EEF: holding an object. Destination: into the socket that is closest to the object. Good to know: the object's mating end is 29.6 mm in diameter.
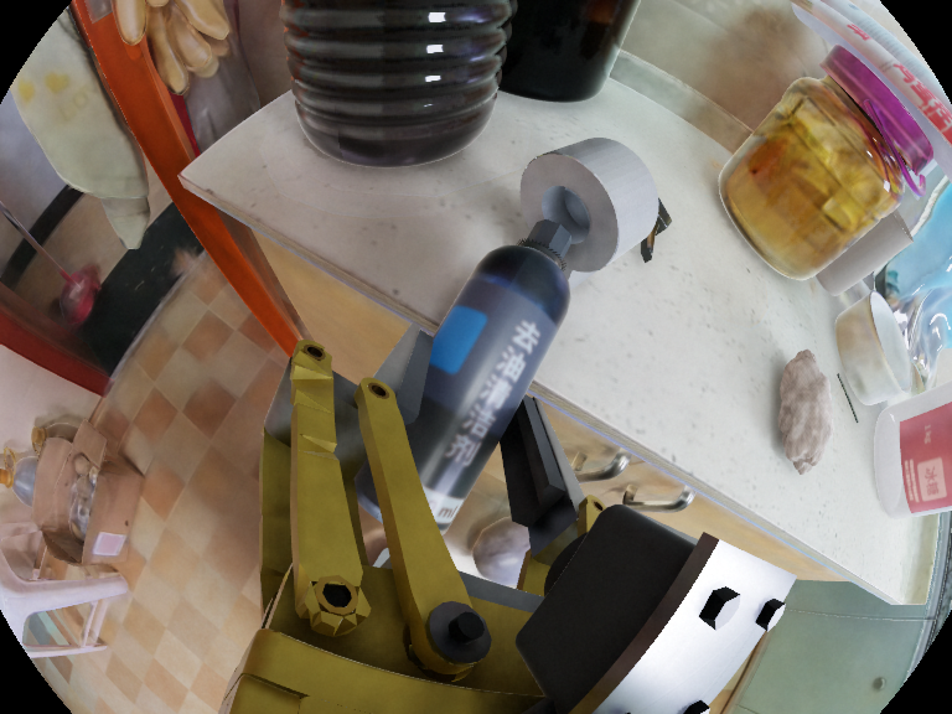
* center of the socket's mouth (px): [564, 215]
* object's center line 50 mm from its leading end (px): [508, 312]
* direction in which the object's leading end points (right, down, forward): [0.49, -0.86, 0.14]
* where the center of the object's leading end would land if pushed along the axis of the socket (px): [561, 228]

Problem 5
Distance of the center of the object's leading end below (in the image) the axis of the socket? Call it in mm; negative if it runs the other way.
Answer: +5.2

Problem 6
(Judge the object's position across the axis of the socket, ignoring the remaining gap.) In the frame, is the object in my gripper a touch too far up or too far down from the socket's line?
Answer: down

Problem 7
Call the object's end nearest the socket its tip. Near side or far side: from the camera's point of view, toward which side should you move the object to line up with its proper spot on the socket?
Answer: Near side

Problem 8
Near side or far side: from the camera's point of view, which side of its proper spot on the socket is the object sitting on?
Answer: Far side

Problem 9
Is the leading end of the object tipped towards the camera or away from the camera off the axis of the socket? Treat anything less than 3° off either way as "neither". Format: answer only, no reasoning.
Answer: towards

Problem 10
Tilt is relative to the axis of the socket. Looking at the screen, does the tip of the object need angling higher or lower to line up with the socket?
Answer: Lower

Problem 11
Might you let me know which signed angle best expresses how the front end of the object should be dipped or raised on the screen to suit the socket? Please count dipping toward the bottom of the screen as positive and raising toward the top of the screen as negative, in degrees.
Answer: +26°
